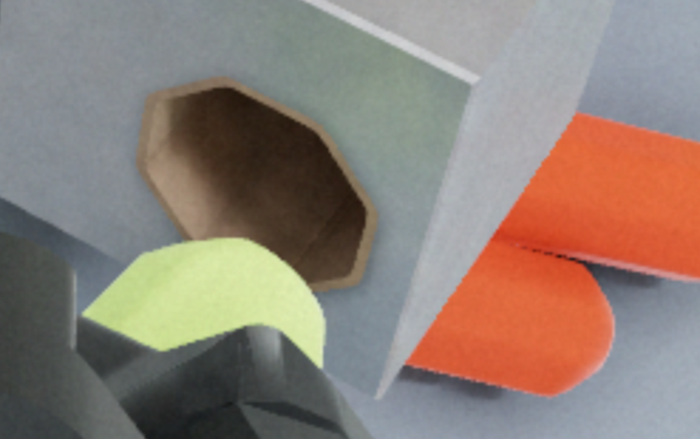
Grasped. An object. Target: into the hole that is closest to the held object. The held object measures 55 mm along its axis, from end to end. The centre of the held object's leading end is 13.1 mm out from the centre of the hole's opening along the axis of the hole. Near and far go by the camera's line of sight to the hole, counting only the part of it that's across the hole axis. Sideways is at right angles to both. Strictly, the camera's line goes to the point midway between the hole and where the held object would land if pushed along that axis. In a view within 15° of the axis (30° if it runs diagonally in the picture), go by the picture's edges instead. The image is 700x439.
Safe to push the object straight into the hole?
Not yet. Swing the object's tail end 6 degrees right and 13 degrees towards the camera, pivoting on its leading end. Shift the object 6.3 mm left and 7.9 mm away from the camera. Then push it straight in.
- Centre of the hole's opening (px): (253, 189)
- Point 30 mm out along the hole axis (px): (71, 420)
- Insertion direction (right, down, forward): [0.51, -0.62, 0.60]
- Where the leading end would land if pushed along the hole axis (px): (347, 188)
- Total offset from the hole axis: 10.1 mm
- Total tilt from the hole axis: 14 degrees
